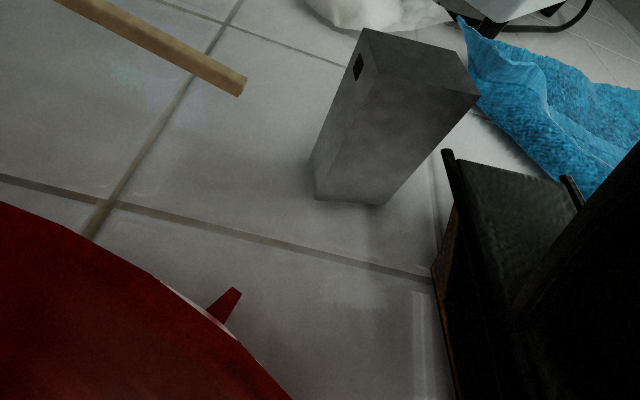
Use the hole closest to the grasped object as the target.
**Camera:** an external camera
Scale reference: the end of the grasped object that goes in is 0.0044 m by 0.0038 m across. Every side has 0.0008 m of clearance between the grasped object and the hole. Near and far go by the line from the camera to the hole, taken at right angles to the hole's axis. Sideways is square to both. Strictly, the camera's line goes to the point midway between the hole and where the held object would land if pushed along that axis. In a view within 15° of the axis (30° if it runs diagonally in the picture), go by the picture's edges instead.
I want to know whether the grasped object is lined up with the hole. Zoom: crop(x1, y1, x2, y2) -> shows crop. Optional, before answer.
crop(110, 0, 440, 330)
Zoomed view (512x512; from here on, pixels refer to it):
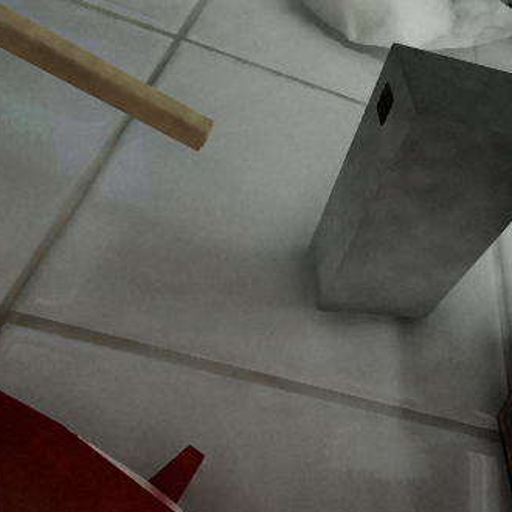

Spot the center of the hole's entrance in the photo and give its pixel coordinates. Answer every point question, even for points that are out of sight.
(384, 103)

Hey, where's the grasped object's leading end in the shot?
(206, 136)

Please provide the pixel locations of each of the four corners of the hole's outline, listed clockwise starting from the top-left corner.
(387, 78), (394, 100), (381, 128), (375, 106)

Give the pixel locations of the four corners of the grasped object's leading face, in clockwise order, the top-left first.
(214, 119), (206, 141), (198, 153), (206, 131)

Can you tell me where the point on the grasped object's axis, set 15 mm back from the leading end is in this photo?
(104, 81)

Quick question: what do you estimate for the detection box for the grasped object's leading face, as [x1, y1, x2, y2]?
[198, 119, 214, 153]

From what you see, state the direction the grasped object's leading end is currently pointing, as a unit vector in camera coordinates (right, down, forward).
[0.87, 0.41, 0.28]

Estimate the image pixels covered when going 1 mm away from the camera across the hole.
2.2

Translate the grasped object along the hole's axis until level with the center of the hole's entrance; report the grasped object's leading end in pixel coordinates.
(383, 167)

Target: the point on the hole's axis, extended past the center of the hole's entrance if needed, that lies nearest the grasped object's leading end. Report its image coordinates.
(210, 66)

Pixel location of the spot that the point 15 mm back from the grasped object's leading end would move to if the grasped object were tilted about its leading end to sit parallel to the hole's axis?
(94, 117)

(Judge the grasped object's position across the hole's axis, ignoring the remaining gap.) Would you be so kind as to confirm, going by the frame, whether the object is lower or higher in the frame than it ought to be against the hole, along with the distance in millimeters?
Lower, 10 mm

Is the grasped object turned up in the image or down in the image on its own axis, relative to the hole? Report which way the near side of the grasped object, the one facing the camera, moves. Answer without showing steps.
up

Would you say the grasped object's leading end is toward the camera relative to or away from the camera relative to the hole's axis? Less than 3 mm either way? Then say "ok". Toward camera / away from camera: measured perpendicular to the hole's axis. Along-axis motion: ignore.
toward

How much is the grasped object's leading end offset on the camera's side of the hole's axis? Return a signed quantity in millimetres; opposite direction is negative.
5

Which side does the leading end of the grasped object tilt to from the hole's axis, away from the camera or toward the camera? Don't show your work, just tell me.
toward

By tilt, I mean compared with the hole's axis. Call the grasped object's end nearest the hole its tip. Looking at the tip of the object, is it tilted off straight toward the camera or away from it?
Toward

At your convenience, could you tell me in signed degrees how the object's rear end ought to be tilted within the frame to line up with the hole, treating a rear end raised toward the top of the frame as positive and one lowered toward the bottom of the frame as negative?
-18°

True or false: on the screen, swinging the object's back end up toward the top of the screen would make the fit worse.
True
